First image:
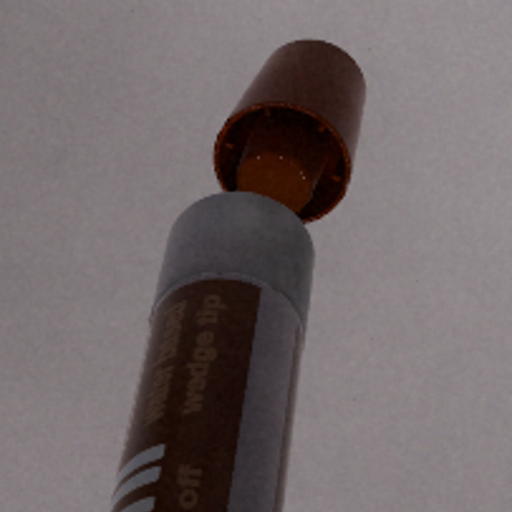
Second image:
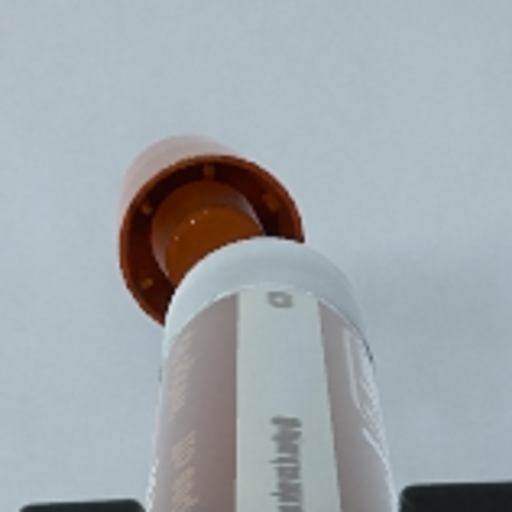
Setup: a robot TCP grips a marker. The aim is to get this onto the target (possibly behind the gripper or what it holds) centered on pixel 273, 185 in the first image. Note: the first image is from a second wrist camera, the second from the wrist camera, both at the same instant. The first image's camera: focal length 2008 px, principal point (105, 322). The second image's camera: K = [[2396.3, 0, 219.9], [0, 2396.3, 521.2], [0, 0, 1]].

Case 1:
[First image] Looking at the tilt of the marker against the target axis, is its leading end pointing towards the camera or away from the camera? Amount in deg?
1° towards

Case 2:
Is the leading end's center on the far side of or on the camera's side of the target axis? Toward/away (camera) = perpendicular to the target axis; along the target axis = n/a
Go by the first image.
Camera's side

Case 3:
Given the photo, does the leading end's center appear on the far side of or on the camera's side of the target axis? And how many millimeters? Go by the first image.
2.8 mm to the camera's side

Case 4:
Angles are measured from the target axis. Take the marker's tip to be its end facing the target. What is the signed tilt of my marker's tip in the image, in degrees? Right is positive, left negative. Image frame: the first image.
-7°

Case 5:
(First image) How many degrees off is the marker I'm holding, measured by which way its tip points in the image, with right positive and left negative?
-7°
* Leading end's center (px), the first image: (240, 252)
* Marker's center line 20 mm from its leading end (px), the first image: (222, 356)
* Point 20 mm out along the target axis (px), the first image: (241, 265)
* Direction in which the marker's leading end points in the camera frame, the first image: [0.15, -0.60, 0.79]
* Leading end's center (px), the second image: (265, 335)
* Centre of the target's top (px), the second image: (218, 259)
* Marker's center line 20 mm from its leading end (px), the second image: (267, 403)
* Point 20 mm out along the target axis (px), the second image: (243, 306)
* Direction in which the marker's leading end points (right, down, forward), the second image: [0.01, -0.34, 0.94]
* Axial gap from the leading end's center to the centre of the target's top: 21.6 mm
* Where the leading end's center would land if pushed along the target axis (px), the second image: (236, 281)
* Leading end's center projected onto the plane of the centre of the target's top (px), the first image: (275, 165)

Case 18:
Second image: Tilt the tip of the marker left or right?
Left

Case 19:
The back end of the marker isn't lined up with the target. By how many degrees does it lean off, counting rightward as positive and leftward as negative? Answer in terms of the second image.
-7°

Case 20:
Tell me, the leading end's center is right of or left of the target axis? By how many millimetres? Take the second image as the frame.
1.7 mm right

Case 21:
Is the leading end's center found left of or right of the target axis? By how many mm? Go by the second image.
1.7 mm right
